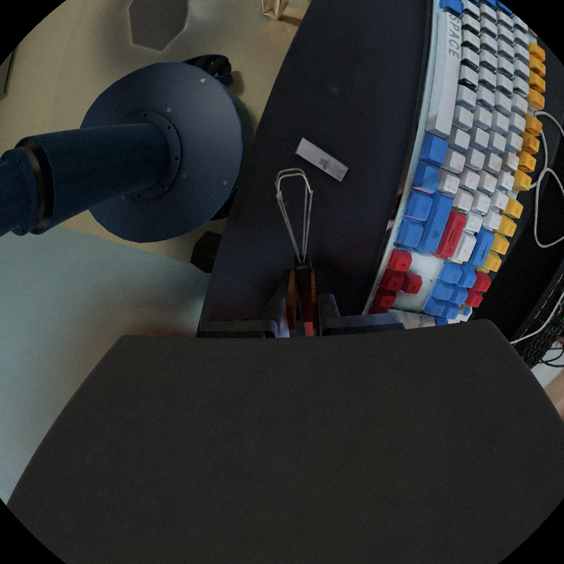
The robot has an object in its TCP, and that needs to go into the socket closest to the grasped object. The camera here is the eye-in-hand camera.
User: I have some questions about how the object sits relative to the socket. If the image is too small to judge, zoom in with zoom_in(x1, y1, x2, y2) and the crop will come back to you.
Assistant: zoom_in(250, 300, 350, 400)
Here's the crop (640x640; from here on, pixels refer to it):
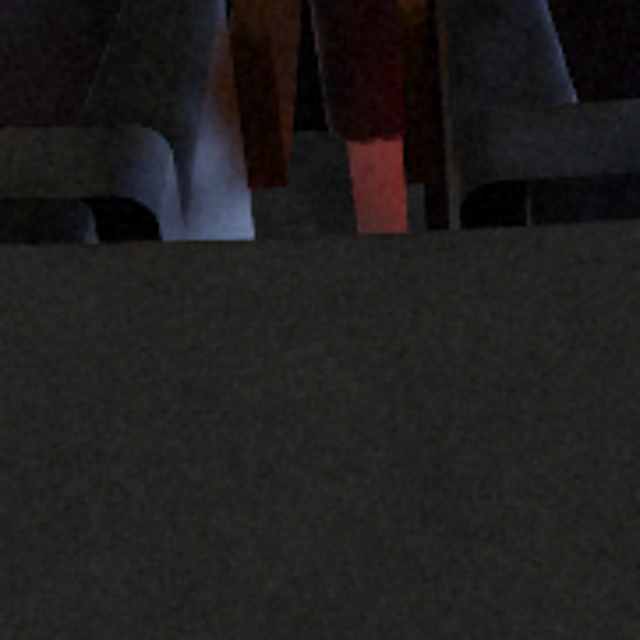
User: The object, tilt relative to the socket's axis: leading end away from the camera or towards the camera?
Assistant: away
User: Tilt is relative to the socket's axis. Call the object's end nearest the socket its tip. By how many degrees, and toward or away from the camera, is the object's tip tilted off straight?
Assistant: 4 degrees, away from the camera.
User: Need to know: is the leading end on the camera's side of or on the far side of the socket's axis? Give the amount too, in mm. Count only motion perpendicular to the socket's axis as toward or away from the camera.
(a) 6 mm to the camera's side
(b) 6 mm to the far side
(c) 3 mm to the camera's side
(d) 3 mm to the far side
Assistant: d
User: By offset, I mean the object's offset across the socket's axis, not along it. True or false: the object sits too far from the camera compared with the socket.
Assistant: True
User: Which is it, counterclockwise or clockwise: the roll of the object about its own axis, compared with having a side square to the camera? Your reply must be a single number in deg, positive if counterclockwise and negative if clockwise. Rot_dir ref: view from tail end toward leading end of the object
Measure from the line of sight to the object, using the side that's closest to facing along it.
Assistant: 2
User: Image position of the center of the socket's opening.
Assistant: (352, 245)
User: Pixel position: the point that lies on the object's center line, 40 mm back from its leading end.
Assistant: (361, 31)
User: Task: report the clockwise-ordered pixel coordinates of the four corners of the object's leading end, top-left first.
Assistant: (352, 192), (398, 186), (409, 257), (361, 263)
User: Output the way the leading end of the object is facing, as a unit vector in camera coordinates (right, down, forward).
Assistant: [0.14, 0.68, 0.72]
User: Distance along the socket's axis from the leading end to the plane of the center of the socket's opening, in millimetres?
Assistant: 2 mm
